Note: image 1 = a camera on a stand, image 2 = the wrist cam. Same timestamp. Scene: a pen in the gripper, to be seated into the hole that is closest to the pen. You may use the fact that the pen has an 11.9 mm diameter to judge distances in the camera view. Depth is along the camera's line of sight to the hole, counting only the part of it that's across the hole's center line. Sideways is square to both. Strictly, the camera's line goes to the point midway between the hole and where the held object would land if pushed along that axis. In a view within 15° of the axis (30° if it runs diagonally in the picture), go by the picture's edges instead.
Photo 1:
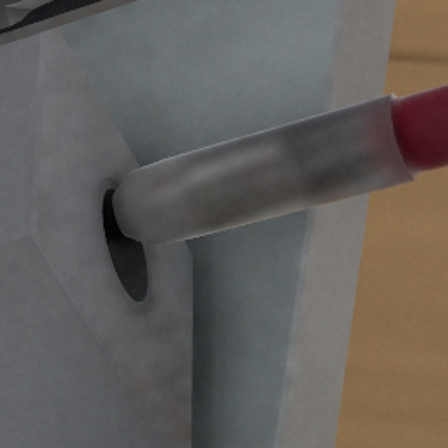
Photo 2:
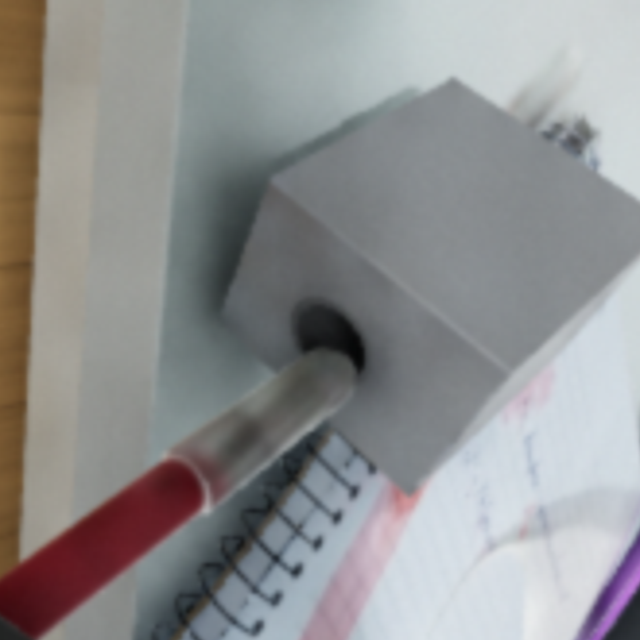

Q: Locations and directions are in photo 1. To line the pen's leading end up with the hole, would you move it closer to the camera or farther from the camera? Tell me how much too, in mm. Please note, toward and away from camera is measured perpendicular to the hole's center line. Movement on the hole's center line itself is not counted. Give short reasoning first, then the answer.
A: Photo 1: leading end at (117, 215), hole at (125, 245)
Photo 2: leading end at (343, 363), hole at (329, 342)
Let g be the gap along the axis, d the offset away from photo 1's camera, and s the offset downward in photo 1
s ≈ -4.1 mm
In photo 1 it looks 0.0 mm out along the axis: 0.96 g + 0.29 d = 0.0
In photo 2 it looks 4.7 mm across the axis (down is positive): -0.46 d - 0.89 s = 4.7
Solving: g = 0.7 mm, d = -2.3 mm
=> Farther, 2.3 mm
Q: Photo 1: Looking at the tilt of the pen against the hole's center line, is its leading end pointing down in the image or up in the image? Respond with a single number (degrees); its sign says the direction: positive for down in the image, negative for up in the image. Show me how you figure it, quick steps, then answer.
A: Leading end at (117, 215)
30 mm back along its center line: (328, 157)
If it were straight, that would be at (327, 157)
The difference has a component of 0.8 px down in the image
At about 7.59 px/mm, that's 0.8 / 7.59 = 0.1 mm
Its back end leans asin(0.1 / 30) = 0° that way
=> 0
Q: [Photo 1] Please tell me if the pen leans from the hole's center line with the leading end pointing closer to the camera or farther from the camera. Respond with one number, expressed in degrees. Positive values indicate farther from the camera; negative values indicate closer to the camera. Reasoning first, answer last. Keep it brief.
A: If it were straight, the pen would be seen about 73° from end-on
It's seen about 73° from end-on
Its back end leans 73 - 73 = 0°
=> 0
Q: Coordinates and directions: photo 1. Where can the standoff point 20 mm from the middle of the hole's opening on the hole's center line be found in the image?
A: (264, 206)
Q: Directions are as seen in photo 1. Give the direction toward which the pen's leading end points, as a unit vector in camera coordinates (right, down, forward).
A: [-0.94, 0.26, 0.23]
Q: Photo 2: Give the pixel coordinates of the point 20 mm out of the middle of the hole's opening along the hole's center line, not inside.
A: (258, 394)
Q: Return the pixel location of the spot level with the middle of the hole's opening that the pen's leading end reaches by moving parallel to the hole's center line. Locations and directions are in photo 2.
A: (345, 362)
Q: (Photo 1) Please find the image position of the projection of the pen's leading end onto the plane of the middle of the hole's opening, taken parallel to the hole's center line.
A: (112, 216)
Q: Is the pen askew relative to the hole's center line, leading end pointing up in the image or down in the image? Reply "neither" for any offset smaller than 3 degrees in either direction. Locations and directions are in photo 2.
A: neither
